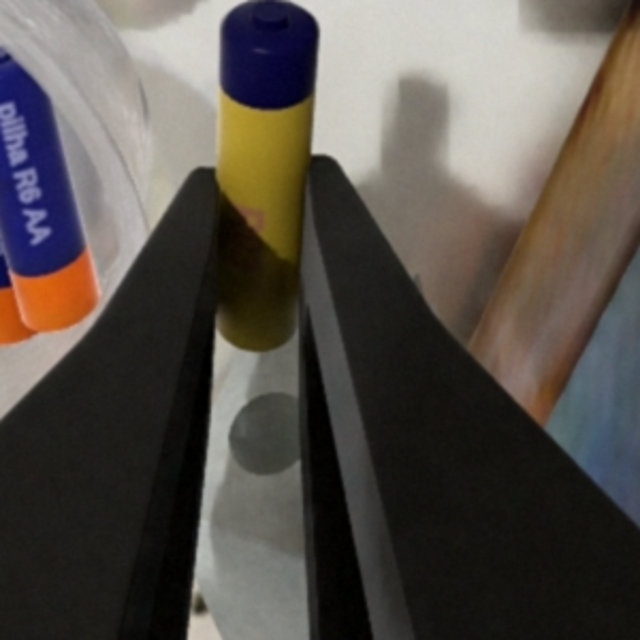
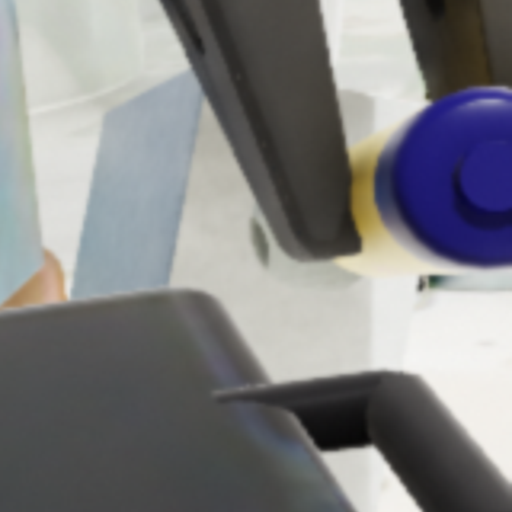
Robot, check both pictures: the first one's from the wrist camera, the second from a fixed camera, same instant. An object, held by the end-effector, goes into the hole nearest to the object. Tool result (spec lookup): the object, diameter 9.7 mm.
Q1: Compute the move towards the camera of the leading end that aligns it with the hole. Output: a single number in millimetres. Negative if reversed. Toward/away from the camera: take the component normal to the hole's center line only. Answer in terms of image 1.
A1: -1

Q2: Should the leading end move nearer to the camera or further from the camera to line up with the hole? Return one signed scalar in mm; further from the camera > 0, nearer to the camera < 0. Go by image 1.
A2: 1

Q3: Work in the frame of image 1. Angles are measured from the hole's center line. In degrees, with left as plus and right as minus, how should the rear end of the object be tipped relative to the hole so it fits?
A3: +14.7°

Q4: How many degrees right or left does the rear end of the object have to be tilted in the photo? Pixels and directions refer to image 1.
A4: 14.7° left.

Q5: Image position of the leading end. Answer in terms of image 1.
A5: [256, 319]

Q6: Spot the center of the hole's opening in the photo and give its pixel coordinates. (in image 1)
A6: [270, 432]

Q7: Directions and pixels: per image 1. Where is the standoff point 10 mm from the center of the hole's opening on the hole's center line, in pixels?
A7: [250, 378]

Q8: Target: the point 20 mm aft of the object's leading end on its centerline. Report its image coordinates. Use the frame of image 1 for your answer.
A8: [262, 185]

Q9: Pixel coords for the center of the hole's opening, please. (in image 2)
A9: [315, 229]

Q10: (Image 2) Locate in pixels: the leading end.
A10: [380, 209]

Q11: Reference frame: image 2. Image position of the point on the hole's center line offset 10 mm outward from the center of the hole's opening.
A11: [366, 217]

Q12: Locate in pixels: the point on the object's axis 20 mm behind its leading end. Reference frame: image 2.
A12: [426, 196]

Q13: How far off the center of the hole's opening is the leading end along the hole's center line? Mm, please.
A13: 20 mm

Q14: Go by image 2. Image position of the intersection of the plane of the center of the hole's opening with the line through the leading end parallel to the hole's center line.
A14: [278, 234]

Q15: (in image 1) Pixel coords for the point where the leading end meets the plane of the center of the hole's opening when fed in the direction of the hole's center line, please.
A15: [294, 430]
